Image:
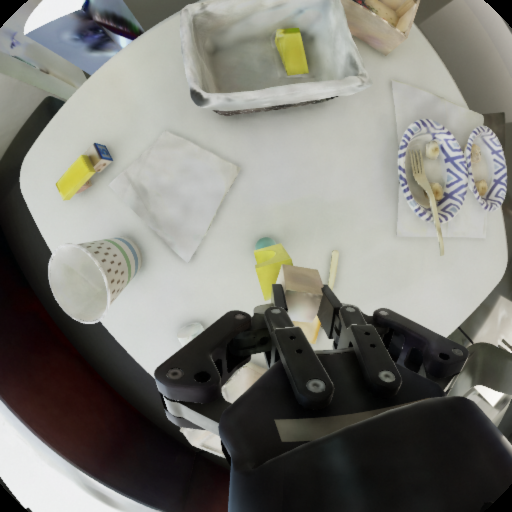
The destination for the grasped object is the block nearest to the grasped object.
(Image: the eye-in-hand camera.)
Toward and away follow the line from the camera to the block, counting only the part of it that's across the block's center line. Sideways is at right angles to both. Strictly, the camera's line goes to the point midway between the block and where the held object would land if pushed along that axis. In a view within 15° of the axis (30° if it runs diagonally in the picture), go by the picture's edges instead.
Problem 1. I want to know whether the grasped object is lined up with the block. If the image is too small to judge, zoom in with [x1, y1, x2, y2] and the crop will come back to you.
[230, 230, 340, 340]
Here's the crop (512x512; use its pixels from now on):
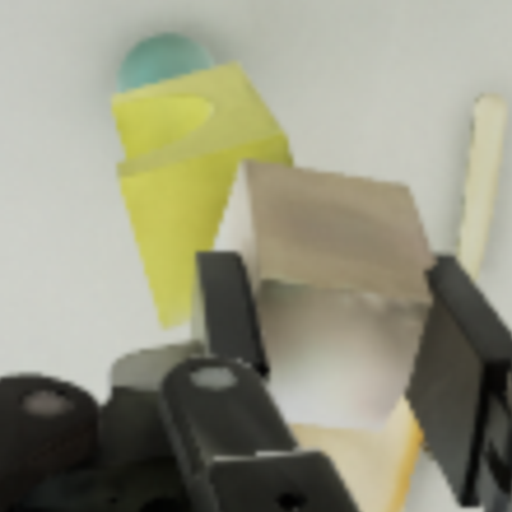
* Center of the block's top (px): (223, 235)
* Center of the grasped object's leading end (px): (302, 238)
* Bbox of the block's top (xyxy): [116, 131, 323, 332]
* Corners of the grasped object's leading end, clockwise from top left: (241, 156), (410, 182), (354, 310), (198, 290)
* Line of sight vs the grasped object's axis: 41 degrees
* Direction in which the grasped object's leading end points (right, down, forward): [-0.01, -0.55, 0.83]
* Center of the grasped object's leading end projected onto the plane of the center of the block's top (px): (293, 221)

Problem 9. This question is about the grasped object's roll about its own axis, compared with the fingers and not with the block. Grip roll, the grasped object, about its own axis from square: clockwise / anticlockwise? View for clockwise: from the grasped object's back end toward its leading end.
Clockwise

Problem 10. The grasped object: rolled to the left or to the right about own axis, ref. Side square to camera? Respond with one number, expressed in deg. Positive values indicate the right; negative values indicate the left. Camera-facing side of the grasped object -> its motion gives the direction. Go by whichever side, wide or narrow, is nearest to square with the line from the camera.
+26

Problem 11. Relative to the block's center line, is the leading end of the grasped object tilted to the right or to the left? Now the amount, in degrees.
Right, 9 degrees

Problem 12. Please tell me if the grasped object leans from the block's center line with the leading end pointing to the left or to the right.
Right

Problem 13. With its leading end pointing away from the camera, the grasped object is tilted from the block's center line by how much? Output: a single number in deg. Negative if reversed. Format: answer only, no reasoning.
-17

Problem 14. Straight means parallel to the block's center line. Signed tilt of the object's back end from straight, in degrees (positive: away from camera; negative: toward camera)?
+17°

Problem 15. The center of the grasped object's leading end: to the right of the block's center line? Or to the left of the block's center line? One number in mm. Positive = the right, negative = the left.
+11.9

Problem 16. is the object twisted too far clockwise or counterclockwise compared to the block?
clockwise

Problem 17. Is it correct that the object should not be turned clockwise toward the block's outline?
Yes
